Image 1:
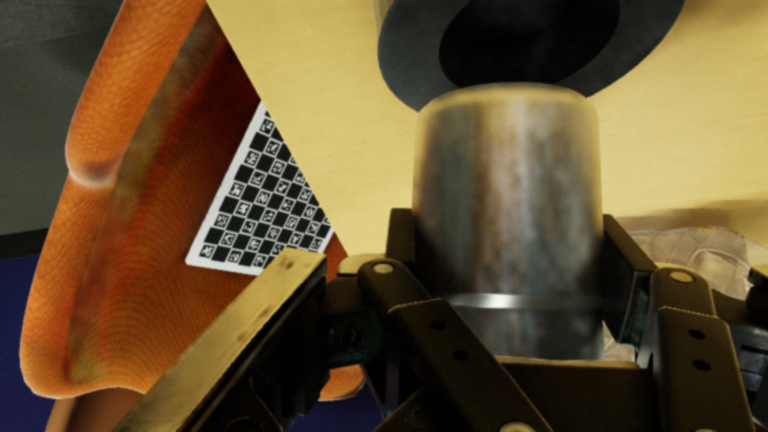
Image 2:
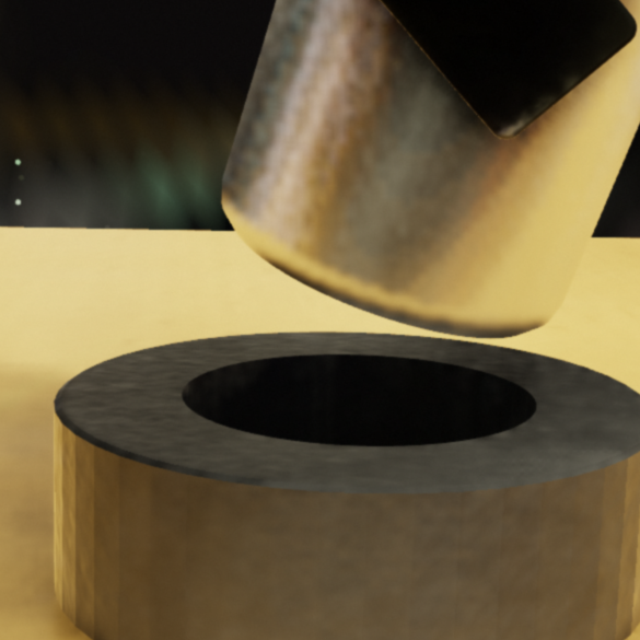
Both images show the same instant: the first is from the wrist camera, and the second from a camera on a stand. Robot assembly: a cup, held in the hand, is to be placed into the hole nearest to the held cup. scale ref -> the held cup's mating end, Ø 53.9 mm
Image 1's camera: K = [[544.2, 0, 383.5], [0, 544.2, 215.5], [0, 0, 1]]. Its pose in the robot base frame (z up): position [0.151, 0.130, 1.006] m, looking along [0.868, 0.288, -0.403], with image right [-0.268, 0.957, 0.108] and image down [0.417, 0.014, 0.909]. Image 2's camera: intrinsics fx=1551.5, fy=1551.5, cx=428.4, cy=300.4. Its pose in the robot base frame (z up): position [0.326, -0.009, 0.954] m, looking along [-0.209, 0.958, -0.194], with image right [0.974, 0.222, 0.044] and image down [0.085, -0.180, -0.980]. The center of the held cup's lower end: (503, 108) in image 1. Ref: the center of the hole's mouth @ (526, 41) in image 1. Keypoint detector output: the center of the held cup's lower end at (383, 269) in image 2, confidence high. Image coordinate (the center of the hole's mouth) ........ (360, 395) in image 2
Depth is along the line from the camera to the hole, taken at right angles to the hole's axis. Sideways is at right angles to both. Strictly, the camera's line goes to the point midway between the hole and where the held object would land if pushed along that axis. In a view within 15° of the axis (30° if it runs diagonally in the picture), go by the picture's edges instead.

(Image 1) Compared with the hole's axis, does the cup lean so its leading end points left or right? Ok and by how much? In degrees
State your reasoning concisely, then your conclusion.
Leading end at (503, 108)
50 mm back along its center line: (503, 274)
If it were straight, that would be at (540, 264)
The difference has a component of 41.2 px left
At about 3.68 px/mm, that's 41.2 / 3.68 = 11.2 mm
Its tail end leans asin(11.2 / 50) = 13° that way, so its leading end points right
Answer: right, 13 deg
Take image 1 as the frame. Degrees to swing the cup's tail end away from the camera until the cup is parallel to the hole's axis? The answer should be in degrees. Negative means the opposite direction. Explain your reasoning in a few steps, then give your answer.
If it were straight, the cup would be seen about 58° from end-on
It's seen about 72° from end-on
Its tail end leans 72 - 58 = 14° away from the camera, so its leading end points towards the camera
Answer: -14
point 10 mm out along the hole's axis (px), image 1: (533, 66)
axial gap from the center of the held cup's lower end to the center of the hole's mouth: 22.4 mm
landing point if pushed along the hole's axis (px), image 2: (377, 415)
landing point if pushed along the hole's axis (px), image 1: (489, 50)
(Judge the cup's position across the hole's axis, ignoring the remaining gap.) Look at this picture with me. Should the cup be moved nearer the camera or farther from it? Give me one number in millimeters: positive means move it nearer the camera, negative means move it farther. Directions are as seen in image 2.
-11.3 mm
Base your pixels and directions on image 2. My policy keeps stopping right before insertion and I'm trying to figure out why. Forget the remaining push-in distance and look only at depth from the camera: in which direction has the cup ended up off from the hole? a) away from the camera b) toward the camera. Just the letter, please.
b
